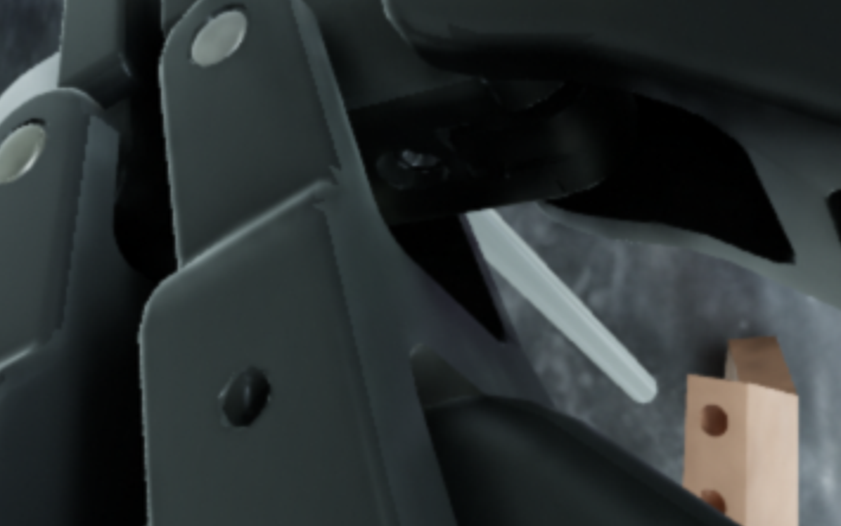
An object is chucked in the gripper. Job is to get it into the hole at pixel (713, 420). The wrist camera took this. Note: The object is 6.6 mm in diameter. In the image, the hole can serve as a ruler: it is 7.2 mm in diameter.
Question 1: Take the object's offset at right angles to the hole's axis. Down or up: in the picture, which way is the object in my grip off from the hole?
up
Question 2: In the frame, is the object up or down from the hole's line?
It's up from the line in the frame.
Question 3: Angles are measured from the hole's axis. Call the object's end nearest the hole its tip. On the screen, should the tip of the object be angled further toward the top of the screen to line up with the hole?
Yes
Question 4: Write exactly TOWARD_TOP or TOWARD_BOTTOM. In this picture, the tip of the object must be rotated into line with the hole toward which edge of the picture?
TOWARD_TOP
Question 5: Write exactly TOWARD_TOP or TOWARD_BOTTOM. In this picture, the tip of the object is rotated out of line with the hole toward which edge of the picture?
TOWARD_BOTTOM
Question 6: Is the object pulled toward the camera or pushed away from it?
pushed
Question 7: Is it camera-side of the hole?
No.
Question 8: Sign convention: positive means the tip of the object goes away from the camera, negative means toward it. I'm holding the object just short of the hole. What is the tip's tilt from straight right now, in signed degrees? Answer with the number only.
8.2
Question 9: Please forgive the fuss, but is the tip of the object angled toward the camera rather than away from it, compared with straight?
No
